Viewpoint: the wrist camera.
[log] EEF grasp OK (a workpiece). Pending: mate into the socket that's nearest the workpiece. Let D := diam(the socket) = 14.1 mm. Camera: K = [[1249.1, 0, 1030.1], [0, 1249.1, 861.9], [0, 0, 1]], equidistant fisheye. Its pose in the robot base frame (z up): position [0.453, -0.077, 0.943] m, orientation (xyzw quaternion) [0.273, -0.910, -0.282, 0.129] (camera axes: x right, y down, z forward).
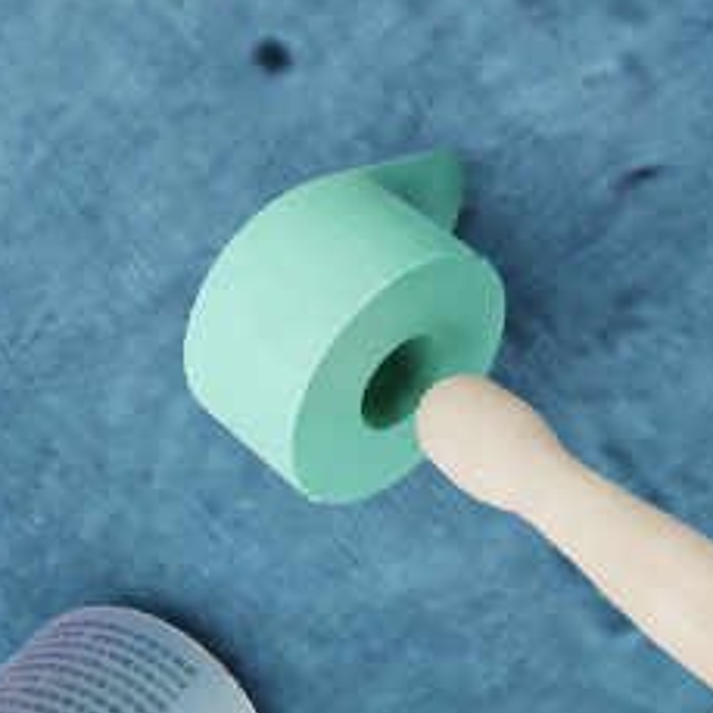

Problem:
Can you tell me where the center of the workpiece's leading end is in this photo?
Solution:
(429, 396)
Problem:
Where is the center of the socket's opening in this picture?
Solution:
(402, 382)
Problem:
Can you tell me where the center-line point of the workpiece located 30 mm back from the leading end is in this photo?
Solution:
(604, 530)
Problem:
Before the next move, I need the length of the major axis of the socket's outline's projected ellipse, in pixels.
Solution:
113 px
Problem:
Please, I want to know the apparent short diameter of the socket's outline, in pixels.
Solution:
57 px
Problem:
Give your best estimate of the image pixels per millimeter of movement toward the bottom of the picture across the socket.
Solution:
8.0
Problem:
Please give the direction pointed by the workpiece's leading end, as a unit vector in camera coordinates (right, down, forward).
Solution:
[-0.78, -0.60, -0.20]
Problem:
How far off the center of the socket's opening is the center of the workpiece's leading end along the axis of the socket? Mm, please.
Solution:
3.7 mm
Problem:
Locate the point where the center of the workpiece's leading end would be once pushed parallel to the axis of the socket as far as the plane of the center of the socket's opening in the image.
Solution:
(410, 382)
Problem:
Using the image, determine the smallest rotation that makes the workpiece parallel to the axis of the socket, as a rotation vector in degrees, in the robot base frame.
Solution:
[1, 7, 3]
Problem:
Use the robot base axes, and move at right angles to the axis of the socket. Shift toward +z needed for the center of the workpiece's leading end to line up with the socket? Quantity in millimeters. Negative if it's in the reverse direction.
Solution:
1.5
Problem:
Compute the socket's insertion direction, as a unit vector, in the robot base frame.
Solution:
[0.93, 0.00, -0.37]
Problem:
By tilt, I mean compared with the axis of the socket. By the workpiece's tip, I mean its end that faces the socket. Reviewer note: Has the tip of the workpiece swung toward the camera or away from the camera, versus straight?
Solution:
The tip has swung 8° toward the camera.
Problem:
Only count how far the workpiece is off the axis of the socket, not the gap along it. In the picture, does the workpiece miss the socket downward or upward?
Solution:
It misses upward in the picture.
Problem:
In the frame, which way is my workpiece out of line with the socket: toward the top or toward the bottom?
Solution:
top
